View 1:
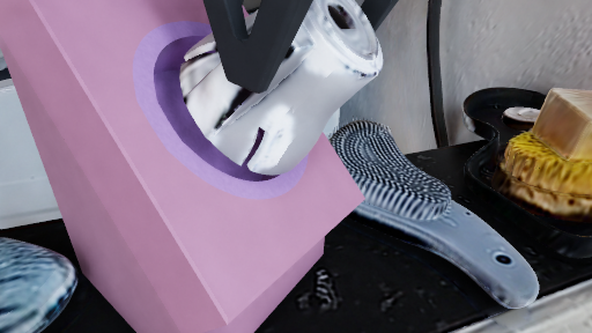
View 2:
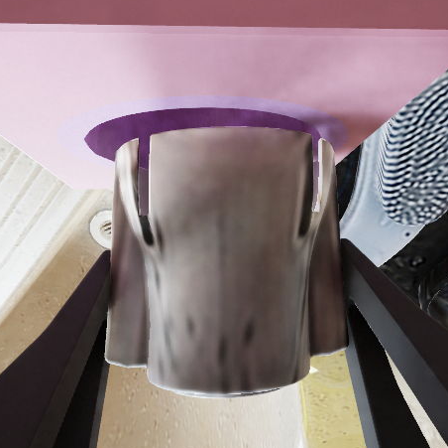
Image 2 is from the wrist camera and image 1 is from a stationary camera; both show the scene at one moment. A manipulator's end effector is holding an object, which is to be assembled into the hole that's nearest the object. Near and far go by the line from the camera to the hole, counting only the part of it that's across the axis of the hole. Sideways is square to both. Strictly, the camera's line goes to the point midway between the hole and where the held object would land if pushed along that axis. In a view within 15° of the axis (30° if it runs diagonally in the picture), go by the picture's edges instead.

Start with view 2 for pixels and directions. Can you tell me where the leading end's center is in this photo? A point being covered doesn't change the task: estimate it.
(225, 155)

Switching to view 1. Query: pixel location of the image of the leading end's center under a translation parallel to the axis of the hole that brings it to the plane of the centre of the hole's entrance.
(247, 107)

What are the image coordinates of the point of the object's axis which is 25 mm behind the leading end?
(287, 72)

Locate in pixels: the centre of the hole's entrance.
(235, 105)

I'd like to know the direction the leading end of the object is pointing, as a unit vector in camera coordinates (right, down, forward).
[-0.66, 0.42, 0.62]

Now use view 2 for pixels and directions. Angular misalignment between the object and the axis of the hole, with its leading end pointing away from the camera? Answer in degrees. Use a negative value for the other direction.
-1

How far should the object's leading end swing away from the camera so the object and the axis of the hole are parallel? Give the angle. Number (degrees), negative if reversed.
1

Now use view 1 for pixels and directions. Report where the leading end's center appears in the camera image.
(249, 105)

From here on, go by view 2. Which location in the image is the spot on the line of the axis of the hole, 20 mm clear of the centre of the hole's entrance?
(205, 218)

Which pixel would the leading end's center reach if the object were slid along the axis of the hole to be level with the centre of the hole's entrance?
(225, 150)

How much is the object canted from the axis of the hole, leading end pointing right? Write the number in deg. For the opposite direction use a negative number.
-1

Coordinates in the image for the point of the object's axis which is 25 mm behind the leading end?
(229, 244)

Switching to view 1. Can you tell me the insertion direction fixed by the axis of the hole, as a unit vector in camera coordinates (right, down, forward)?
[-0.64, 0.43, 0.64]

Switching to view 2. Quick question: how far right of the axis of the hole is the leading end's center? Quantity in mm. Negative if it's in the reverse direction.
5.9

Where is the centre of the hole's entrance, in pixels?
(205, 147)

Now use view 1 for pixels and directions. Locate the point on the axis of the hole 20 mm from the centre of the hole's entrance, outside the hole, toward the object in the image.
(262, 77)

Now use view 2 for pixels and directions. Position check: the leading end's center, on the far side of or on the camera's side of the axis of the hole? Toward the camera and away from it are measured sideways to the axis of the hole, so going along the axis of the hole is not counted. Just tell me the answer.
far side

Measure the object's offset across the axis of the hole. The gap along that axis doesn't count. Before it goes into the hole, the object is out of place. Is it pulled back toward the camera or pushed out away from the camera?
Pushed out

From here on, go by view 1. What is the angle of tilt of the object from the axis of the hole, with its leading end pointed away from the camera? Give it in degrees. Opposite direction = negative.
-1

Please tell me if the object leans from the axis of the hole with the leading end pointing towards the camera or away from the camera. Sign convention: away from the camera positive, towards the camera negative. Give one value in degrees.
-1
